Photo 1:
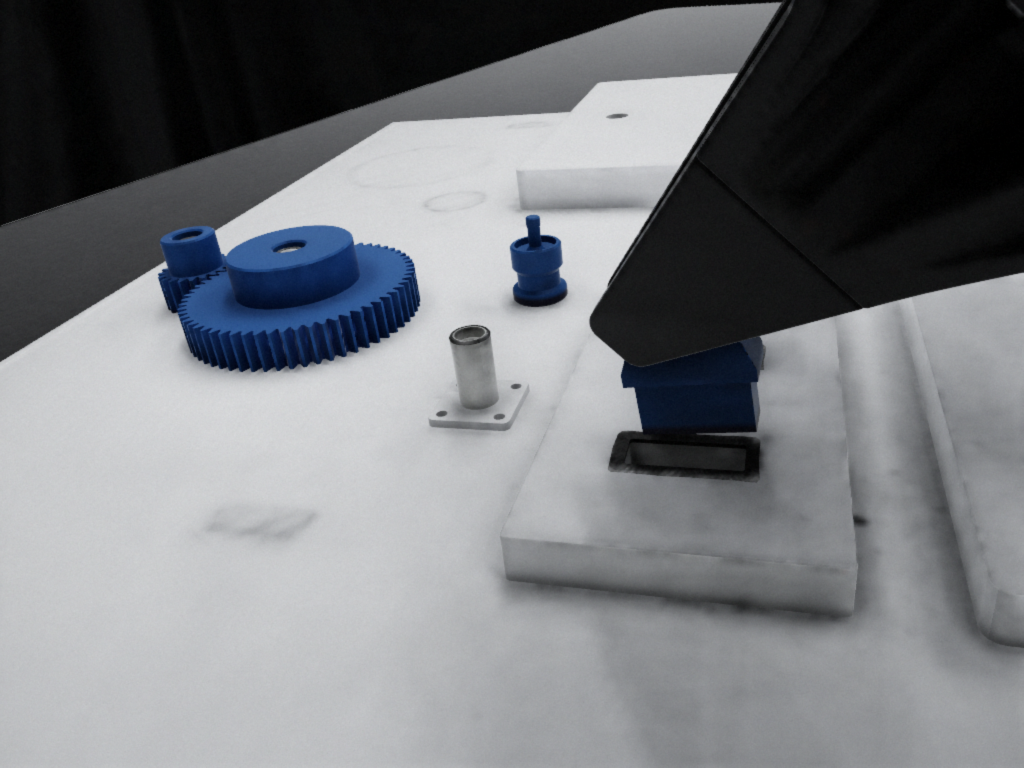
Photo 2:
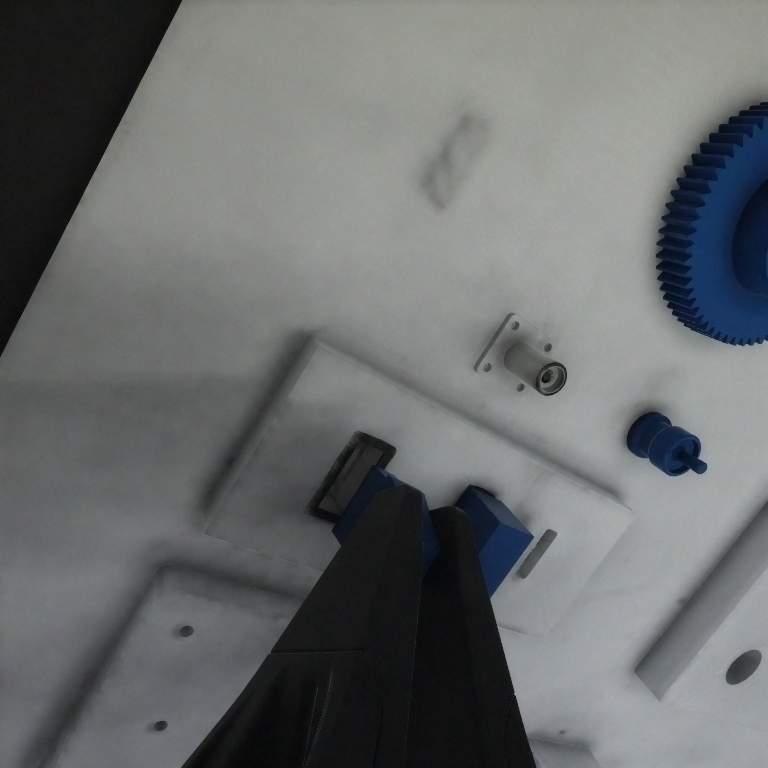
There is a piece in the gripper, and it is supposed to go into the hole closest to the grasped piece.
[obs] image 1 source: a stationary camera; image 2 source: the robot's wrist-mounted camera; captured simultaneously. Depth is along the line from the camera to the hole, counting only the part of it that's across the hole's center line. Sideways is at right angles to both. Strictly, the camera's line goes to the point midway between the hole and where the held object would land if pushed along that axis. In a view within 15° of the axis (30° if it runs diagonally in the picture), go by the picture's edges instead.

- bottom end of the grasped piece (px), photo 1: [701, 422]
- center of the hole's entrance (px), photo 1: [684, 454]
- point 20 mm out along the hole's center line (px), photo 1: [682, 345]
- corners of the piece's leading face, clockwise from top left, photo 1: [650, 414], [760, 410], [756, 432], [643, 434]
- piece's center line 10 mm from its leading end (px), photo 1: [693, 369]
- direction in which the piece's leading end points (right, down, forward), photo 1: [0.23, 0.87, 0.44]
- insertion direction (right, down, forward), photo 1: [0.11, 0.87, 0.48]
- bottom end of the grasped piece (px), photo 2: [363, 502]
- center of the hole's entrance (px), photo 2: [351, 480]
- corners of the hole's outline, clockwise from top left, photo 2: [359, 441], [385, 452], [343, 518], [316, 508]
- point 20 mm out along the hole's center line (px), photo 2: [378, 530]
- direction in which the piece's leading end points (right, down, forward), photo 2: [-0.39, -0.27, 0.88]
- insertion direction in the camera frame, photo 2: [-0.33, -0.38, 0.87]
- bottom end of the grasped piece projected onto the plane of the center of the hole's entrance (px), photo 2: [358, 493]
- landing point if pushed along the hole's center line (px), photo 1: [701, 443]

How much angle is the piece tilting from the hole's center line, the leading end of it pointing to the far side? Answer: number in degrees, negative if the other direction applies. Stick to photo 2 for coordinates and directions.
4

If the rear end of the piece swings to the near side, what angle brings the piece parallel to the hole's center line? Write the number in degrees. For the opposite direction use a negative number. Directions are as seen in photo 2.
-4

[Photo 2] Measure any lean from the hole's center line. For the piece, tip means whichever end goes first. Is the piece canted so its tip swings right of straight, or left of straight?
Left

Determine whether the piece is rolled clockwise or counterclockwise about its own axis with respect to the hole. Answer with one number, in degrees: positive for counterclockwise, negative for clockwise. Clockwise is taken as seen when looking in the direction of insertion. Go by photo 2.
-3

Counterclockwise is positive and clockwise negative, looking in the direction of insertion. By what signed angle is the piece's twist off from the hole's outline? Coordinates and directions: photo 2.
-3°

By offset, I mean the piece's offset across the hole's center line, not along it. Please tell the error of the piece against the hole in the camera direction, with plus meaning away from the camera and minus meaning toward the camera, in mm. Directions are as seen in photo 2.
+4.2 mm

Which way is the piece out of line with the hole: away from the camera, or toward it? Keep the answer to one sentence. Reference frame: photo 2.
It is out of line away from the camera.

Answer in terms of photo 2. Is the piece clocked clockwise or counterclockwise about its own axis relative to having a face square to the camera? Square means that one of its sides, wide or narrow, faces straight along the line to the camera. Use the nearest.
counterclockwise

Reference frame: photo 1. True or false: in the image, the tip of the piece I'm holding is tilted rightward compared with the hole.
True
